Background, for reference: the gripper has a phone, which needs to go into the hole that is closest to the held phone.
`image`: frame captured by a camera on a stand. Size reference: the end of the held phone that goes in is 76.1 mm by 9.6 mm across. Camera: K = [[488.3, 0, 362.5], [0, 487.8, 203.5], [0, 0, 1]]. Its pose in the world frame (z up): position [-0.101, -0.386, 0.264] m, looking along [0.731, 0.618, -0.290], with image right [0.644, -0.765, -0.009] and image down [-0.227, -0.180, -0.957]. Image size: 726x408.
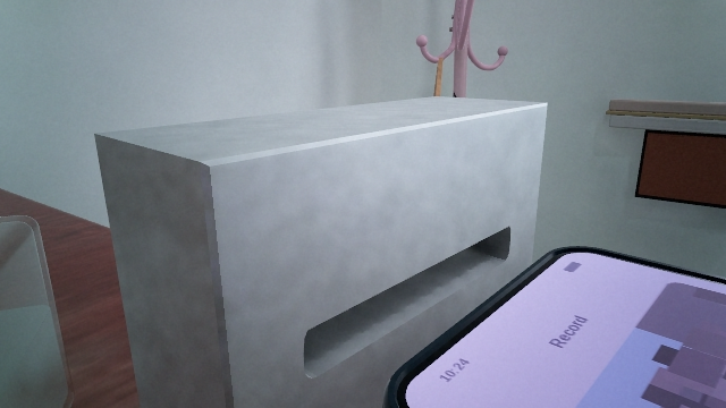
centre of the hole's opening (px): [431, 286]
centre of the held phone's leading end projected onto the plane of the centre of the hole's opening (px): [427, 294]
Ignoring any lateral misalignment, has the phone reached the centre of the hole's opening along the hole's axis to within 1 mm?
no
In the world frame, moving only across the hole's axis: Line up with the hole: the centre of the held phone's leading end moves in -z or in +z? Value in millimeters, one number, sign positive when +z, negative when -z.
1.5
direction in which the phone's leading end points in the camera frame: [-0.71, -0.18, 0.68]
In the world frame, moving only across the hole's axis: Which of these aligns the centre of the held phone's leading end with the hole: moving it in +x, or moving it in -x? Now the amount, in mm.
+x, 1.5 mm
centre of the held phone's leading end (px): [481, 316]
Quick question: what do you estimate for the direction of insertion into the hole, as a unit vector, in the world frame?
[0.06, 1.00, 0.00]
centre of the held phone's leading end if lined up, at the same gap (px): [485, 307]
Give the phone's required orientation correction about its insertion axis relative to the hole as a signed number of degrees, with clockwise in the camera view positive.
5°
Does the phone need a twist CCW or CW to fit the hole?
It needs a 5° twist CW.
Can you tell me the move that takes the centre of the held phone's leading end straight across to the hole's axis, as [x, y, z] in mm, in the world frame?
[1.5, -0.1, 1.5]
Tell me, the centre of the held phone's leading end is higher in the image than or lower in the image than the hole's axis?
lower
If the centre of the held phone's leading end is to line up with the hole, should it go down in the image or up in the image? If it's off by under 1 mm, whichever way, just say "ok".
up
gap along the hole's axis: 14.3 mm
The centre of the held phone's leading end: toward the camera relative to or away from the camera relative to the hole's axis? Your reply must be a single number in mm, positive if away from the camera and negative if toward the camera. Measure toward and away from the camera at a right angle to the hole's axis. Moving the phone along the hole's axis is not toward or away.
-0.5
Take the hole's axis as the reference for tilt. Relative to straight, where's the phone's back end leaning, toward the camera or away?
It's leaning toward the camera.
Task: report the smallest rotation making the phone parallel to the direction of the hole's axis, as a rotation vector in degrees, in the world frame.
[1, 0, 2]
